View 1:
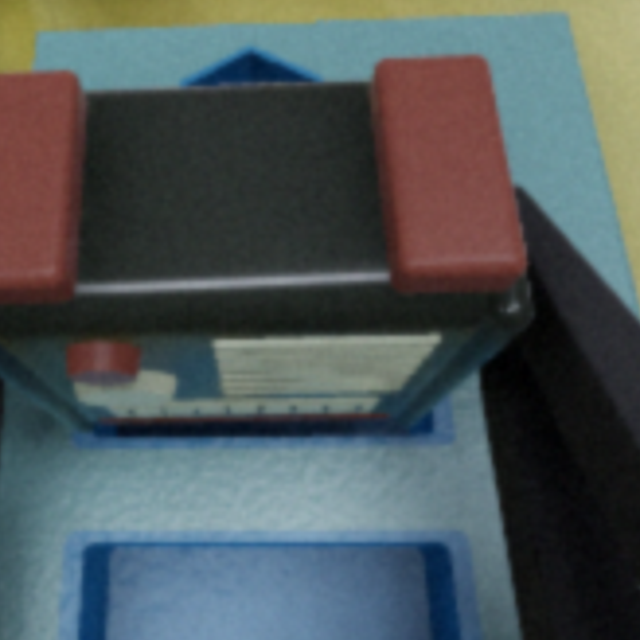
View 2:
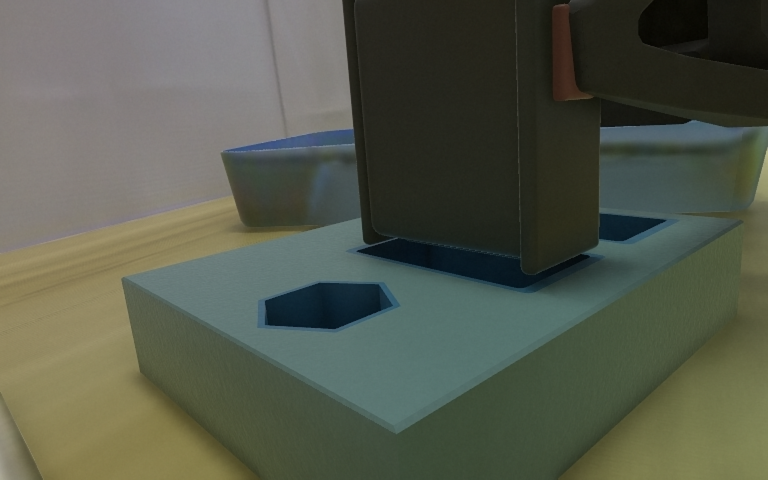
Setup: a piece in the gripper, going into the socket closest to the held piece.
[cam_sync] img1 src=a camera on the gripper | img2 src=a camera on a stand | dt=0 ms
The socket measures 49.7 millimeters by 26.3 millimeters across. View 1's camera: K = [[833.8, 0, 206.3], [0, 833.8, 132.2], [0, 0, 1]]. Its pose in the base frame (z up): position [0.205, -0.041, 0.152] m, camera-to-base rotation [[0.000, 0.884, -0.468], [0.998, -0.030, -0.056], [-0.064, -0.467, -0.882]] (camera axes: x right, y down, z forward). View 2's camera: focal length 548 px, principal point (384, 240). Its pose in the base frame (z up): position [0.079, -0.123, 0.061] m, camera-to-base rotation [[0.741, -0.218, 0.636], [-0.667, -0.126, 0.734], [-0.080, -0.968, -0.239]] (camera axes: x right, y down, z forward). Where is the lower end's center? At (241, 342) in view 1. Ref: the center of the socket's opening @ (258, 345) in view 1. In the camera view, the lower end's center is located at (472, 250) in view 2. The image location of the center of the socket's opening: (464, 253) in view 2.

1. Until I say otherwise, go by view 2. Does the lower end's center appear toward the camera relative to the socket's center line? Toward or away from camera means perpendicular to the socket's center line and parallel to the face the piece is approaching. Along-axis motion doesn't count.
Yes

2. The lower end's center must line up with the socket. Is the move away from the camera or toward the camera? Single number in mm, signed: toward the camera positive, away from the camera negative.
-1.7

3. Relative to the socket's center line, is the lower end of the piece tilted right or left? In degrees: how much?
0°

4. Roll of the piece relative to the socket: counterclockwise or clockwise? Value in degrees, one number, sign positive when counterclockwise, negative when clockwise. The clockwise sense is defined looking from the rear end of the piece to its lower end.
1

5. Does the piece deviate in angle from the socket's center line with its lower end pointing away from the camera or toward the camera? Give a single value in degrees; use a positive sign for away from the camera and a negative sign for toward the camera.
-1

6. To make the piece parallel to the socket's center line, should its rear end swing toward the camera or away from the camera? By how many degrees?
Toward, 1°
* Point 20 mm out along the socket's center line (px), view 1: (257, 308)
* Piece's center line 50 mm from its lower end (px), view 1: (232, 223)
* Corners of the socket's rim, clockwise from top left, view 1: (101, 265), (414, 258), (436, 435), (90, 438)
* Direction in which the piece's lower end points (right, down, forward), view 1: [0.06, 0.46, 0.89]
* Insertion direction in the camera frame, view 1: [0.06, 0.47, 0.88]
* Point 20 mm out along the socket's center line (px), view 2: (460, 168)
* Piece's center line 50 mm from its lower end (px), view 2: (462, 19)
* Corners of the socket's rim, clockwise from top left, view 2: (353, 251), (426, 229), (592, 255), (522, 289)
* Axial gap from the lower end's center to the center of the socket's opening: 1.1 mm
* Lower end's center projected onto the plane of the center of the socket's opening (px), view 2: (472, 255)
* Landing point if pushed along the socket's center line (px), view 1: (241, 344)

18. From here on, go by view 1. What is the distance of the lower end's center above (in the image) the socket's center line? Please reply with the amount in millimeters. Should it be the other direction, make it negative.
0.1
